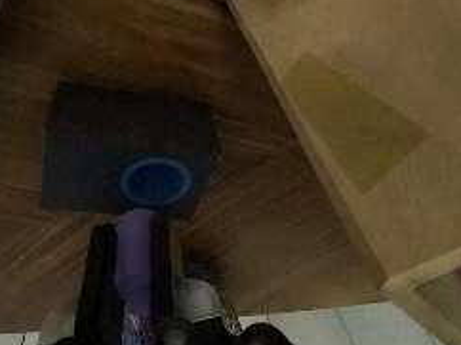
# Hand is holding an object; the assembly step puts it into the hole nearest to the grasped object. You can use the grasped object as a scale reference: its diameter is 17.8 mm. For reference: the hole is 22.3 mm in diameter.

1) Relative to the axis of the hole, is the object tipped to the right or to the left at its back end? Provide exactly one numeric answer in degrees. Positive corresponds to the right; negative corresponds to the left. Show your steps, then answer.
Leading end at x=140, y=221
30 mm back along its center line: x=140, y=300
If it were straight, that would be at x=142, y=302
The difference has a component of 2.2 px to the left
At about 3.12 px/mm, that's 2.2 / 3.12 = 0.7 mm
Its back end leans asin(0.7 / 30) = 1° that way, so its leading end points to the right
=> -1

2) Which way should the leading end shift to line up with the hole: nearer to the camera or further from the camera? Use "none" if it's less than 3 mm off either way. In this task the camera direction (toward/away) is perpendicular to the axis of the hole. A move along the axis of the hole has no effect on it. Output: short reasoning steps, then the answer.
Leading end at x=140, y=221, hole at x=155, y=183
Gap along the axis ≈ 8.6 mm
Pushed straight in, it lands at x=140, y=203
Its miss has a component of 19.5 px further from the camera
Scale that way ≈ 1.63 px/mm
Offset = 19.5 / 1.63 = 12.0 mm
=> nearer

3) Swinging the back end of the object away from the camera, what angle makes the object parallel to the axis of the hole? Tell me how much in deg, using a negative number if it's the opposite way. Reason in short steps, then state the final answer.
Leading end at x=140, y=221
30 mm back along its center line: x=140, y=300
If it were straight, that would be at x=142, y=302
The difference has a component of 2.1 px nearer to the camera
At about 1.5 px/mm, that's 2.1 / 1.5 = 1.4 mm
Its back end leans asin(1.4 / 30) = 3° that way, so its leading end points further from the camera
=> 3
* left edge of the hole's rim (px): x=127, y=184
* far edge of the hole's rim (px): x=156, y=201
